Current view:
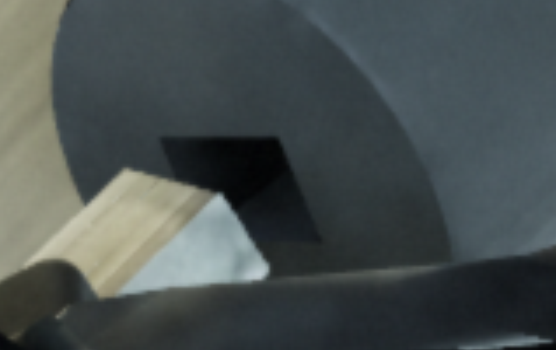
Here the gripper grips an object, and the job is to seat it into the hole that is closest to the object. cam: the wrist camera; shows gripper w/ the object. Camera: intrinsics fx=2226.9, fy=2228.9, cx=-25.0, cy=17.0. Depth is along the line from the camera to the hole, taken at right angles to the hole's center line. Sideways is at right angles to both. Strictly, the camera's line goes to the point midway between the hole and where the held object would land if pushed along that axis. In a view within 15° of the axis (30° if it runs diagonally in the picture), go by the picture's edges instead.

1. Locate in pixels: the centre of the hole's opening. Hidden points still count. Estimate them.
[238, 189]
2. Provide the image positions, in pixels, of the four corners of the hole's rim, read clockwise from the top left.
[158, 137], [281, 137], [322, 243], [199, 237]
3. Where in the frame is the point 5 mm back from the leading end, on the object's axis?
[163, 250]
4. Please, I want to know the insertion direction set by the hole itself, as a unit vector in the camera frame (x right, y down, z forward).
[0.70, -0.45, 0.56]
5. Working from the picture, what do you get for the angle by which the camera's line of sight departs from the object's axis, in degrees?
68
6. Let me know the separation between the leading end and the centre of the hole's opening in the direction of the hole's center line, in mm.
8.3
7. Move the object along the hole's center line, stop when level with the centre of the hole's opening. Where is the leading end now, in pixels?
[253, 174]
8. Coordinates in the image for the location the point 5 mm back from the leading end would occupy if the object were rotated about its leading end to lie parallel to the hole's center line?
[164, 242]
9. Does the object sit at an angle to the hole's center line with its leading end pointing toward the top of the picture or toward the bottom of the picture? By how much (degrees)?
7° up
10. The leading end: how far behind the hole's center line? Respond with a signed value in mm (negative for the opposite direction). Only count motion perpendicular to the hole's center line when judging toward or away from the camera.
-3.4
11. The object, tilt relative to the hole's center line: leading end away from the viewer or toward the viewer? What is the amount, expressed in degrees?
13° toward
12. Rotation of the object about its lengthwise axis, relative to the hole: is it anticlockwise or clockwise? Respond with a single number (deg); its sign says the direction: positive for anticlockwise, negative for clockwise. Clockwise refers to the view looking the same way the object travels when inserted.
-3
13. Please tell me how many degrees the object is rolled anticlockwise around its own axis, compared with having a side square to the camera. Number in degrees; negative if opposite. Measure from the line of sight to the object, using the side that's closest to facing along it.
-32
